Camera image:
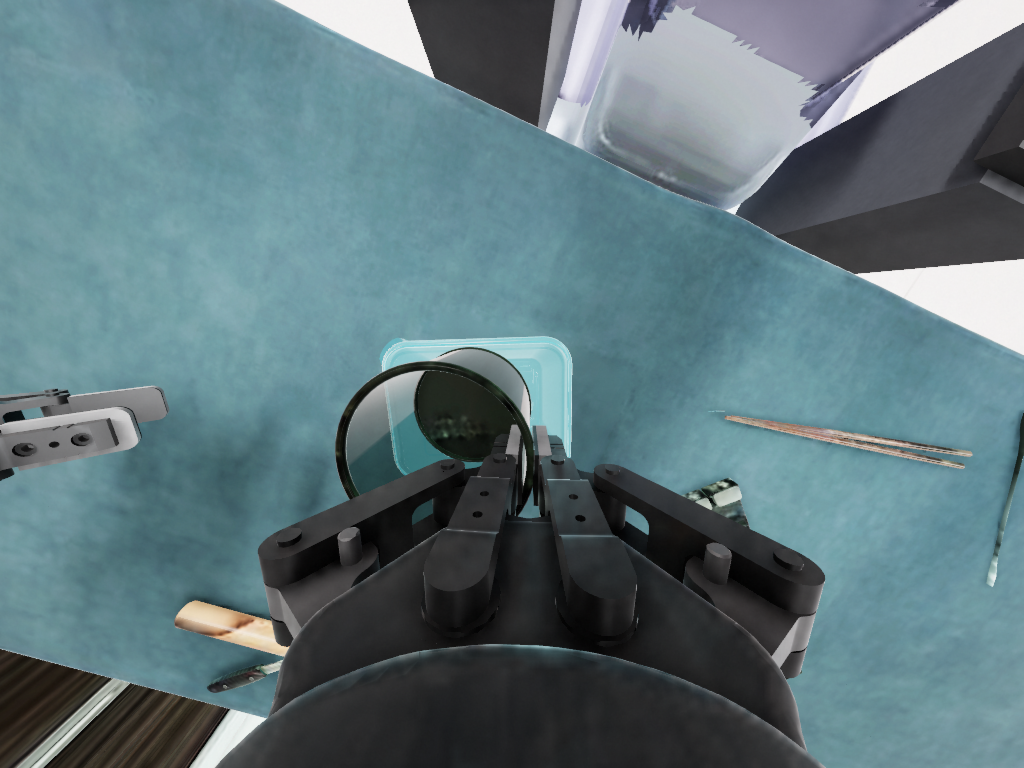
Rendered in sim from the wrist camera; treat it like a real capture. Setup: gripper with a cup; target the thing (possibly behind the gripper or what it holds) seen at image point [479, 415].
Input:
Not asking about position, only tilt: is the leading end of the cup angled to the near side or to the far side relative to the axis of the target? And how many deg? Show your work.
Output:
If it were straight, the cup would be seen about 20° from end-on
It's seen about 19° from end-on
Its back end leans 20 - 19 = 1° to the near side, so its leading end points to the far side
Final answer: 1 deg to the far side
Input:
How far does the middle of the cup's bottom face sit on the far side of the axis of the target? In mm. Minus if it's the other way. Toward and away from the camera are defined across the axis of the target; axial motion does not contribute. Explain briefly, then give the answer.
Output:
Leading end at [472, 405], target at [479, 415]
Gap along the axis ≈ 12.3 mm
Pushed straight on, it lands at [474, 400]
Its miss has a component of 12.1 px to the near side
Scale that way ≈ 1.23 px/mm
Offset = 12.1 / 1.23 = 9.8 mm
Final answer: -9.8
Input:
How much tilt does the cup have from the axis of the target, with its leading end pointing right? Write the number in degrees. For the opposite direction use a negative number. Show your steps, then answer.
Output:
Leading end at [472, 405]
50 mm back along its center line: [456, 429]
If it were straight, that would be at [461, 433]
The difference has a component of 6.2 px left
At about 1.76 px/mm, that's 6.2 / 1.76 = 3.5 mm
Its back end leans asin(3.5 / 50) = 4° that way, so its leading end points right
Final answer: 4
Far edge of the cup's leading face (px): [454, 456]
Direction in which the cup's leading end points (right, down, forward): [0.06, -0.20, 0.98]
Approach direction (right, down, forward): [0.01, -0.25, 0.97]
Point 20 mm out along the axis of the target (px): [476, 425]
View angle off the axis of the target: 21 deg
